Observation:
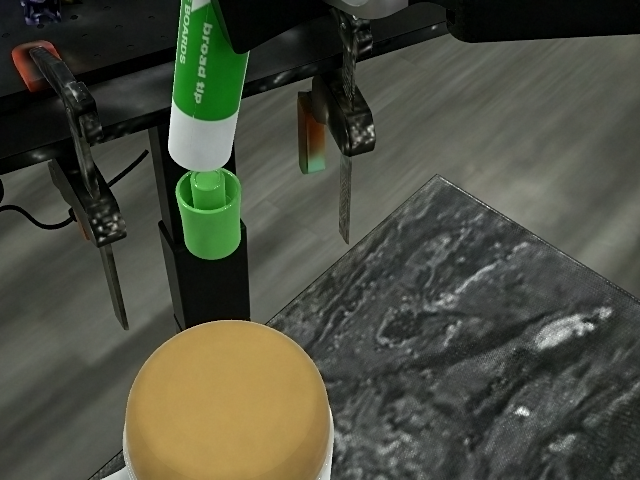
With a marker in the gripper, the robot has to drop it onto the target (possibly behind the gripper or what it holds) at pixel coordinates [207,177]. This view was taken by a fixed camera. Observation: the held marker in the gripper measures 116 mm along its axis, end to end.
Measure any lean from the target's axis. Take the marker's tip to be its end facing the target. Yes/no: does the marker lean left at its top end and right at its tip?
no
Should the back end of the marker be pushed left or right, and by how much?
Left, 9°
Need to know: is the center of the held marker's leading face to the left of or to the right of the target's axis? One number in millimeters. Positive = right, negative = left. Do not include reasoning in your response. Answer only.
-1.6
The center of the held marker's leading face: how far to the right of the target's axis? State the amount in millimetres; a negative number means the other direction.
-1.6
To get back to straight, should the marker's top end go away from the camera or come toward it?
Away
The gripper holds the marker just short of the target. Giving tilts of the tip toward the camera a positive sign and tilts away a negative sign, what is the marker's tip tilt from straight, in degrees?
-2°
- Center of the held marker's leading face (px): (199, 150)
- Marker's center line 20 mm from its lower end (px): (207, 94)
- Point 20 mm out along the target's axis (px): (203, 124)
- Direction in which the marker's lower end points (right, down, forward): [-0.20, 0.63, 0.75]
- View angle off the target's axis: 44 degrees
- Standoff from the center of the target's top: 11.8 mm
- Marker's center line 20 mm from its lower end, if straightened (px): (194, 93)
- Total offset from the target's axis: 2.0 mm
